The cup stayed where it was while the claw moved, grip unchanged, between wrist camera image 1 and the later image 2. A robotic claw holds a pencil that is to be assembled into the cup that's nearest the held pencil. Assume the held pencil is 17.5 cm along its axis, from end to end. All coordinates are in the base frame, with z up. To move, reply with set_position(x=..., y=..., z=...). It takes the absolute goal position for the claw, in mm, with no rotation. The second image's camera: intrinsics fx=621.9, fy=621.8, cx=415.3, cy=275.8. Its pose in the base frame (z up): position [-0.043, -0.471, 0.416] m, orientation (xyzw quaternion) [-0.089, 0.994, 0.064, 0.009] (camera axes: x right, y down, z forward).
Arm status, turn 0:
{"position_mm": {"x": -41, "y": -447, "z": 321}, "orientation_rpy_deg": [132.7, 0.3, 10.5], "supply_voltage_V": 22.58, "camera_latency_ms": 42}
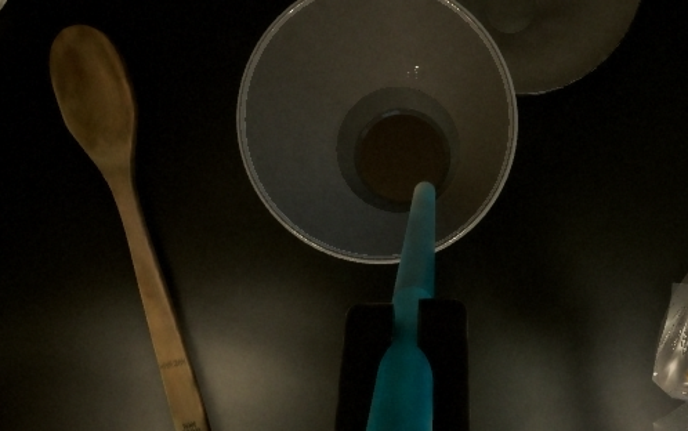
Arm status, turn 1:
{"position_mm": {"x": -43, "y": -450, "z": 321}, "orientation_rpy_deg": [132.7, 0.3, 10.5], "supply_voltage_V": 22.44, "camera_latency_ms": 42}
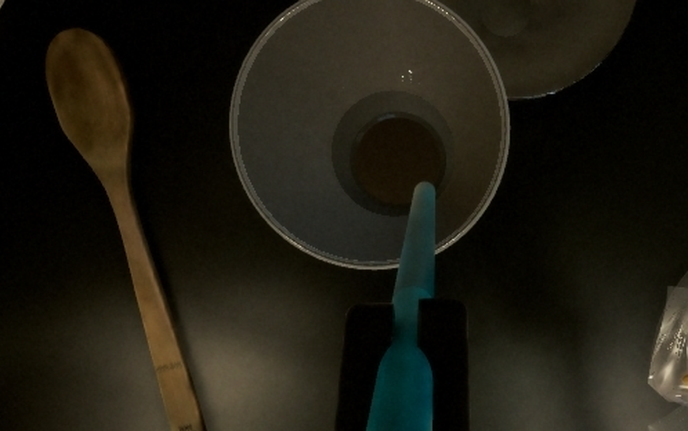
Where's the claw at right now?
{"x": -43, "y": -450, "z": 321}
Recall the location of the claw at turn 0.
{"x": -41, "y": -447, "z": 321}
